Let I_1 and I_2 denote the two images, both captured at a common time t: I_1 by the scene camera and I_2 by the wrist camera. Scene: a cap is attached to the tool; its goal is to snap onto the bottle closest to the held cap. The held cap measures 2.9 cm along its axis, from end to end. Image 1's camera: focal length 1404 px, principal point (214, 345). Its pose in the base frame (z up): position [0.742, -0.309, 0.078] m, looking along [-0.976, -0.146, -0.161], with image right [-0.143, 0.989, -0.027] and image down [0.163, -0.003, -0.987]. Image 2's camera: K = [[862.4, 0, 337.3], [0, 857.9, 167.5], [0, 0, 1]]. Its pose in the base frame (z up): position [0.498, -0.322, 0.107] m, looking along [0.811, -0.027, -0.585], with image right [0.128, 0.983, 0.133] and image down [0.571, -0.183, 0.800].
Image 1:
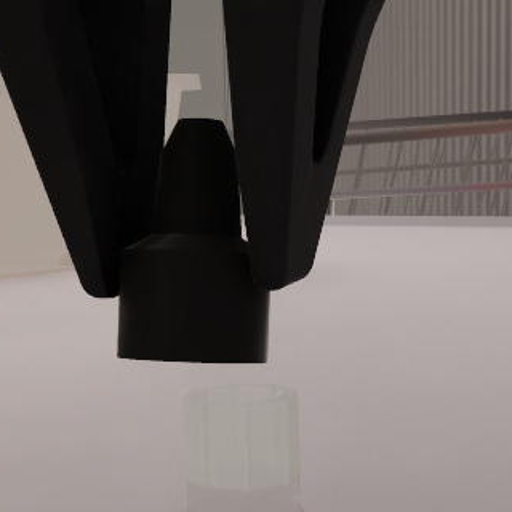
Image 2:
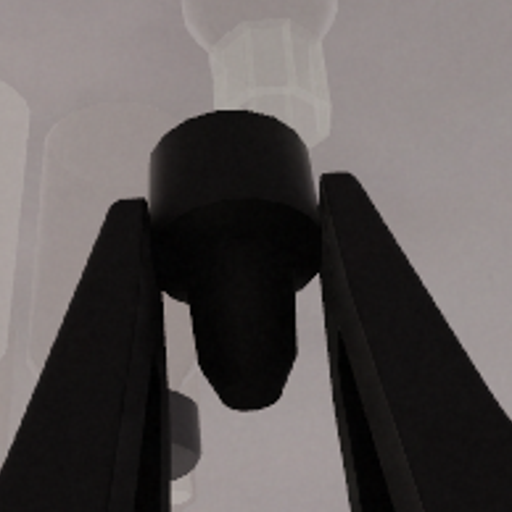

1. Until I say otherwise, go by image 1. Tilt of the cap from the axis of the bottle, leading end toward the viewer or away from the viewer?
toward
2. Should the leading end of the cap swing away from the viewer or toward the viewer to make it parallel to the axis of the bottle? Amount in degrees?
away, 8°
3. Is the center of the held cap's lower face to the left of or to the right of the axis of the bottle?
left
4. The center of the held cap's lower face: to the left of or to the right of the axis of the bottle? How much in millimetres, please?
left, 5.7 mm
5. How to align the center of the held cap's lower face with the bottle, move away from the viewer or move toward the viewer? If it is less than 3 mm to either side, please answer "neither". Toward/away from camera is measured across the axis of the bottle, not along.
neither
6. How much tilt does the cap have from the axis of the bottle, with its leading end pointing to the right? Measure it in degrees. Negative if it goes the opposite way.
-3
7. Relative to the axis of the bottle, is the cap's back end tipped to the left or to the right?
right
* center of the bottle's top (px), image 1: (239, 393)
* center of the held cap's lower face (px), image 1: (192, 360)
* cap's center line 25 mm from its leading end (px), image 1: (196, 155)
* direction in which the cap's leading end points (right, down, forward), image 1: [-0.02, 1.00, 0.02]
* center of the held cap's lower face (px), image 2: (230, 169)
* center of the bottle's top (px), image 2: (273, 125)
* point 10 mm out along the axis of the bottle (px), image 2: (281, 196)
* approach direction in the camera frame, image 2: [-0.13, -0.80, 0.58]
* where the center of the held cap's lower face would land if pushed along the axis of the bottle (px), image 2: (227, 140)
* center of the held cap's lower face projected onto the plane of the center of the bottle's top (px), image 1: (193, 395)
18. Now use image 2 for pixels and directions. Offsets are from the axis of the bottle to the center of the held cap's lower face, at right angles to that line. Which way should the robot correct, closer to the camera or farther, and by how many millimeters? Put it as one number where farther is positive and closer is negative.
-2.0 mm
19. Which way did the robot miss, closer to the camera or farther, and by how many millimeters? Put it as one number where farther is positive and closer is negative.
+2.0 mm
